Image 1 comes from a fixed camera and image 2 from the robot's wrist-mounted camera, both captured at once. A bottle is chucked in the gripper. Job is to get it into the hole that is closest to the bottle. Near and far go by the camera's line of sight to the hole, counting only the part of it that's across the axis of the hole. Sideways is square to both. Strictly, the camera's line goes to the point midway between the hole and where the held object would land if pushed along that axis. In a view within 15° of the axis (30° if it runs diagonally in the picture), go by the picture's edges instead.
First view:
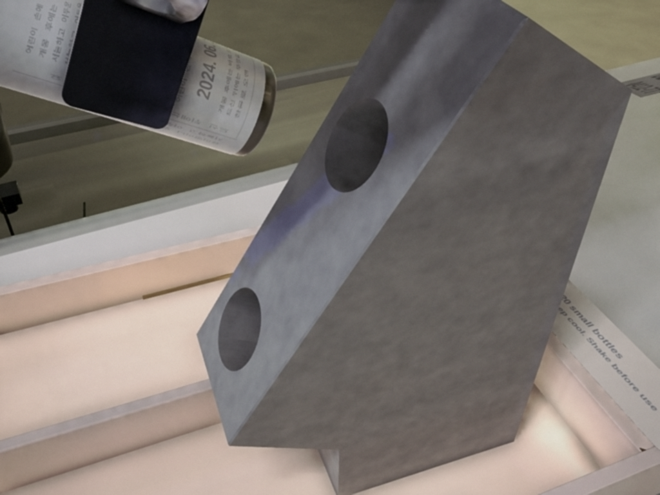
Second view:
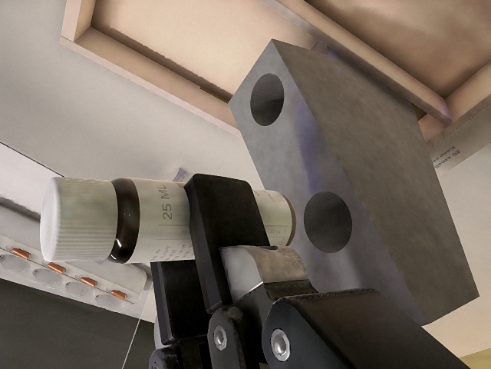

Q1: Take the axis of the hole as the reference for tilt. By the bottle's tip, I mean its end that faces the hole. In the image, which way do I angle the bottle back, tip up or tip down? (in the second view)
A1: Tip up

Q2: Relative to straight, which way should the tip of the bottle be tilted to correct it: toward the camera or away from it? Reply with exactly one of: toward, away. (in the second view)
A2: toward

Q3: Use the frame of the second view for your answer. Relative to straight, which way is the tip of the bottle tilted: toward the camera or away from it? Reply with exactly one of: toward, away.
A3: away

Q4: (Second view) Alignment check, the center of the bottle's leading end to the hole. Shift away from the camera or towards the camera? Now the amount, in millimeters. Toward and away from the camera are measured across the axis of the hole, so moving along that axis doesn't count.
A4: Away, 0.8 mm

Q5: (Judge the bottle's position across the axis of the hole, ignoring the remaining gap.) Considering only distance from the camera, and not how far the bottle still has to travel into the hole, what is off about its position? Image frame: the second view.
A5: It is too close to the camera
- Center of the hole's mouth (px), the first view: [354, 145]
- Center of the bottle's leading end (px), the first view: [257, 111]
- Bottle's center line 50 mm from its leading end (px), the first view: [42, 38]
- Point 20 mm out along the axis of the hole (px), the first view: [294, 121]
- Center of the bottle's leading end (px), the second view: [276, 222]
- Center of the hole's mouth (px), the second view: [326, 222]
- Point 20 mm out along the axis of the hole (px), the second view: [293, 226]
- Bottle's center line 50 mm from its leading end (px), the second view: [153, 220]
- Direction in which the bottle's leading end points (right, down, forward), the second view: [0.78, 0.08, 0.62]
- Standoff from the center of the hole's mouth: 29.6 mm
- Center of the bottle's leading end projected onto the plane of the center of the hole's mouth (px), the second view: [326, 216]
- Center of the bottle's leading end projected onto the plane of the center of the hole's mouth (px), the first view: [348, 147]
